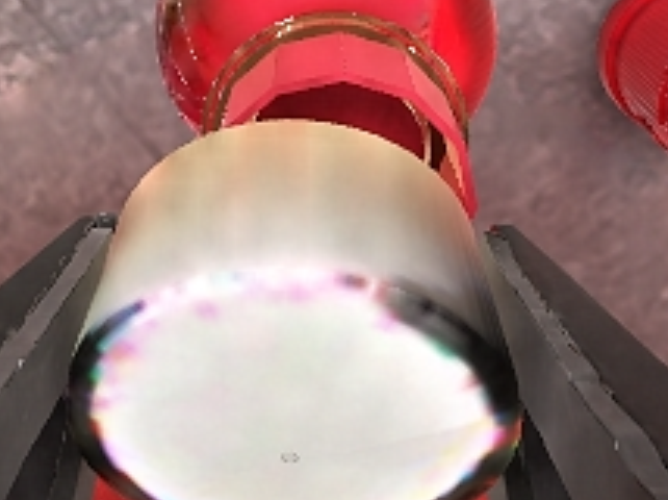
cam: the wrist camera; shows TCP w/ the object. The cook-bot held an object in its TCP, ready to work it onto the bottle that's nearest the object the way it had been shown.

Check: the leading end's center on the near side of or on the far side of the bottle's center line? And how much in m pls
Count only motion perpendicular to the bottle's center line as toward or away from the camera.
near side, 0.001 m
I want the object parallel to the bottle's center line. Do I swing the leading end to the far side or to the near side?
far side
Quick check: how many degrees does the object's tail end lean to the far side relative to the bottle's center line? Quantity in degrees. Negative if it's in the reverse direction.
+13
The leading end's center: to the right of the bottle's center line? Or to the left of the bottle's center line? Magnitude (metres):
left, 0.006 m
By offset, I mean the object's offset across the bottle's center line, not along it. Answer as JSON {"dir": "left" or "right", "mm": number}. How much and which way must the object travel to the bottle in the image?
{"dir": "right", "mm": 6}
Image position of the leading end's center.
(294,259)
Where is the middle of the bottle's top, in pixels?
(339,201)
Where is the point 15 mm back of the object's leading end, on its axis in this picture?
(290,367)
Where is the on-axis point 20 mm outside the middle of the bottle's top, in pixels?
(345,289)
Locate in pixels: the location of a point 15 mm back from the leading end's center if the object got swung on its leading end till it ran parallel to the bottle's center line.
(291,343)
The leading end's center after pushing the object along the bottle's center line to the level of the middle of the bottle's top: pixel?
(295,198)
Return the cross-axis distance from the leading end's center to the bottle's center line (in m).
0.006 m
